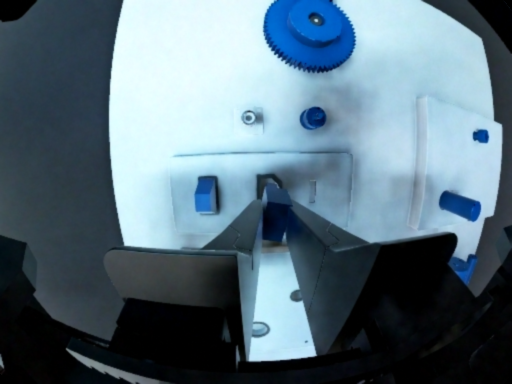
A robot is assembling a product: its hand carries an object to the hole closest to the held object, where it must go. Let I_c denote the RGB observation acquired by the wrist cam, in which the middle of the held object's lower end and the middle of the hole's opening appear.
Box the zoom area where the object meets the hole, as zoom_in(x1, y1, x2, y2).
zoom_in(210, 150, 310, 250)
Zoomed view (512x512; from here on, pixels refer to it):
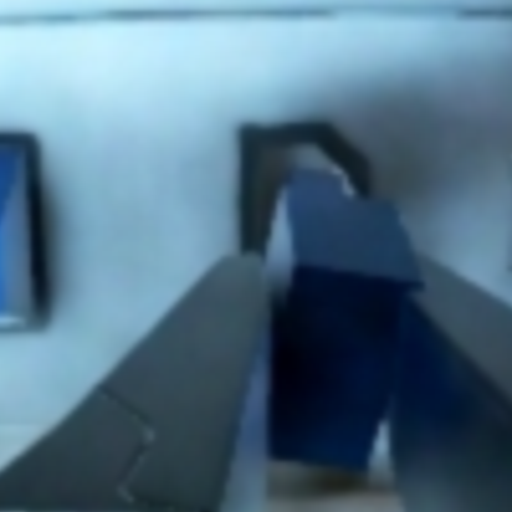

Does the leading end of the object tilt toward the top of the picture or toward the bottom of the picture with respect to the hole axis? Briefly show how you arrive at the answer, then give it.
Leading end at [308, 238]
20 mm back along its center line: [325, 334]
If it were straight, that would be at [328, 289]
The difference has a component of 47.0 px toward the bottom of the picture
At about 10.14 px/mm, that's 47.0 / 10.14 = 4.6 mm
Its rear end leans asin(4.6 / 20) = 13° that way, so its leading end points toward the top of the picture
So: Up

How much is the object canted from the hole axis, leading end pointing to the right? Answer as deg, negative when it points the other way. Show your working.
Leading end at [308, 238]
20 mm back along its center line: [325, 334]
If it were straight, that would be at [328, 289]
The difference has a component of 1.0 px to the left
At about 10.57 px/mm, that's 1.0 / 10.57 = 0.1 mm
Its rear end leans asin(0.1 / 20) = 0° that way
So: 0

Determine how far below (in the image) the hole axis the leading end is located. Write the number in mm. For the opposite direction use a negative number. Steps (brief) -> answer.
Leading end at [308, 238], hole at [304, 222]
Gap along the axis ≈ 8.9 mm
Pushed straight in, it lands at [301, 220]
Its miss has a component of 2.5 px toward the top of the picture
Scale that way ≈ 8.23 px/mm
Offset = 2.5 / 8.23 = 0.3 mm
So: -0.3

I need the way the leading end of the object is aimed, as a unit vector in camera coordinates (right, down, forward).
[-0.03, -0.44, 0.90]

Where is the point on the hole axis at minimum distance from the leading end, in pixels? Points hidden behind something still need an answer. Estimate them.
[312, 240]
